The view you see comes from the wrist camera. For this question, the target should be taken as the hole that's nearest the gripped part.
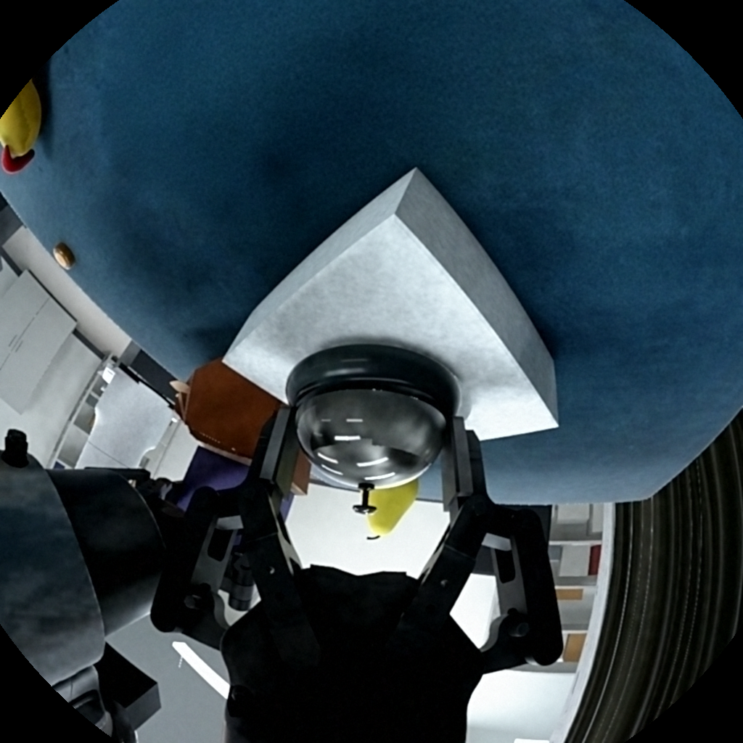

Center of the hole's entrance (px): (389, 399)
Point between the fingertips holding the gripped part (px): (371, 424)
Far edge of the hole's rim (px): (379, 428)
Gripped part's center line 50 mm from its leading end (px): (364, 505)
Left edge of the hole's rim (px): (311, 377)
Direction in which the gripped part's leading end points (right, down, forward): [0.07, -0.82, 0.57]
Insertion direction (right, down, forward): [0.25, -0.81, 0.53]
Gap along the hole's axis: 8 mm
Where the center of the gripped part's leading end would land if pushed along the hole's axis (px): (377, 384)

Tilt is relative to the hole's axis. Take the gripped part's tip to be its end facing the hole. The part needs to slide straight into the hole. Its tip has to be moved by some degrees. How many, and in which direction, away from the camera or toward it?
2 degrees, toward the camera.

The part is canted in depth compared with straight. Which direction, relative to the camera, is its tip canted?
Away from the camera

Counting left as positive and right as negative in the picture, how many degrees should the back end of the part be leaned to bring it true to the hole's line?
10°

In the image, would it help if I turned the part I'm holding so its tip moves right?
Yes

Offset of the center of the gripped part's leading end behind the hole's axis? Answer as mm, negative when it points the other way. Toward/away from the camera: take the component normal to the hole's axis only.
-10

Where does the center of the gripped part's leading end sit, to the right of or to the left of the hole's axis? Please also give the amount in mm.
Left, 8 mm

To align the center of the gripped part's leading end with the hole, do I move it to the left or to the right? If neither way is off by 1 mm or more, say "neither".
Right
